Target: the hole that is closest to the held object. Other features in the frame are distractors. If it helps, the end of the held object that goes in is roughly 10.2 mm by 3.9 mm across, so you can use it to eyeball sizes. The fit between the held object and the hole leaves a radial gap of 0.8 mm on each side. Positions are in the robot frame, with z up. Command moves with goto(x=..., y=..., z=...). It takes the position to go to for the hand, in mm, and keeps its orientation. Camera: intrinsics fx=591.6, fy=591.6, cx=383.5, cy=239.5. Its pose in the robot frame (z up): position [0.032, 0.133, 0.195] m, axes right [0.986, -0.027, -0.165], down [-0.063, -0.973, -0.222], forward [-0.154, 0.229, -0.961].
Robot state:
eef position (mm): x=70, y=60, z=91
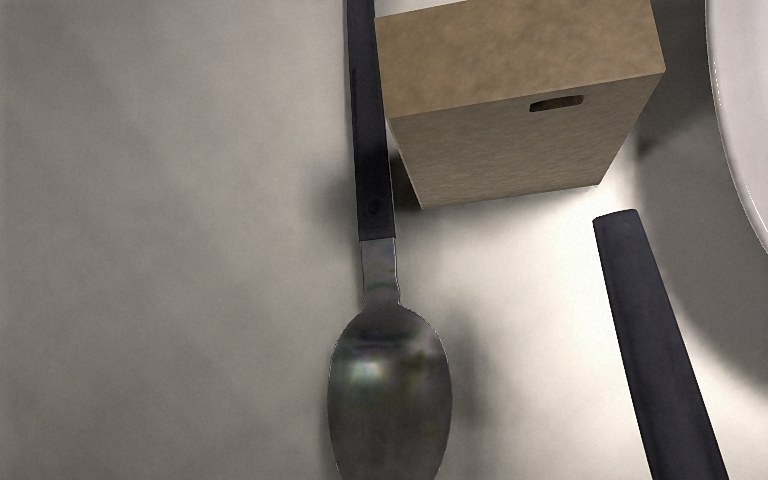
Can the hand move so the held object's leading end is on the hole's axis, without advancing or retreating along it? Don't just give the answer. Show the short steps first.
Now at x=70, y=60, z=91
Move by x=-7, y=0, z=-2
x: 70 - 7 = 63
y: 60 + 0 = 60
z: 91 - 2 = 89
So: goto(x=63, y=60, z=89)
